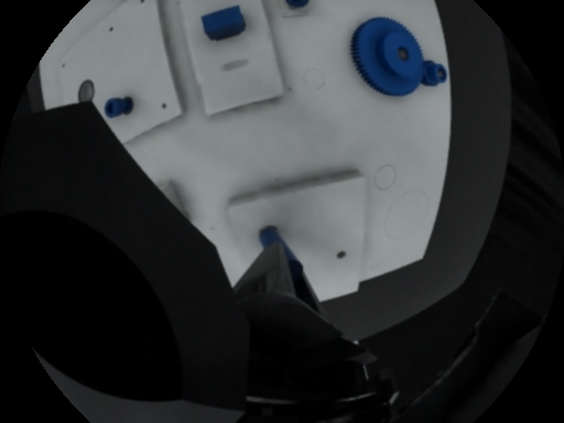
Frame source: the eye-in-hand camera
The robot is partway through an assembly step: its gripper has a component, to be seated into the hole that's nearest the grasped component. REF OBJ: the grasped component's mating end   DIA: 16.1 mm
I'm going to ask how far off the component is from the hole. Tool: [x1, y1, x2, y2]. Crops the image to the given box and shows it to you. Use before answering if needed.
[200, 200, 320, 320]
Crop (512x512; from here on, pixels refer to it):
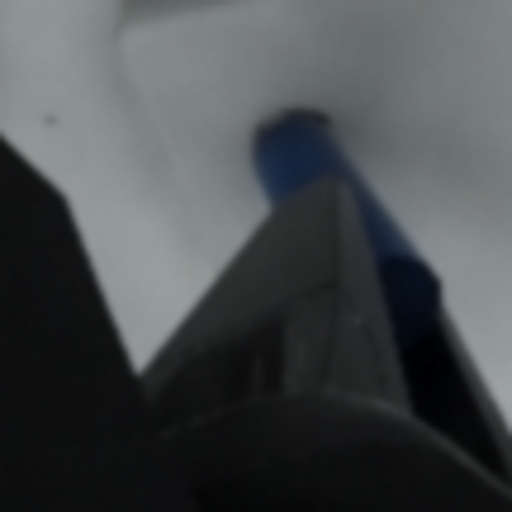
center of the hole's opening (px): (295,146)
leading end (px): (294,157)
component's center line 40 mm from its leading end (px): (365,274)
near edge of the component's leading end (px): (289,116)
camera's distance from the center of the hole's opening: 15.5 cm
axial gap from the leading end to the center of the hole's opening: 3.2 mm
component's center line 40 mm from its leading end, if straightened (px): (309,329)
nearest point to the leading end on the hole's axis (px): (296,157)
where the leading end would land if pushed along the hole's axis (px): (294,146)
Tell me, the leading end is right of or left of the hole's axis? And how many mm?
left, 0.3 mm
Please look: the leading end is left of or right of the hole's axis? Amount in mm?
left, 0.3 mm
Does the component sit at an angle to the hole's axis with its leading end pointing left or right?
left
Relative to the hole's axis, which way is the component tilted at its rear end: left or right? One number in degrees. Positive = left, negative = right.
-12
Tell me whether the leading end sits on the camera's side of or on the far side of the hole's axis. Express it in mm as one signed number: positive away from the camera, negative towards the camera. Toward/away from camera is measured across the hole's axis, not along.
-0.1
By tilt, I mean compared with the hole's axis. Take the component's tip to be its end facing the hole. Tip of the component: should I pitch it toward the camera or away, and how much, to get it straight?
Toward, 13°
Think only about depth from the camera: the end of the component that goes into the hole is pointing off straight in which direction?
Away from the camera
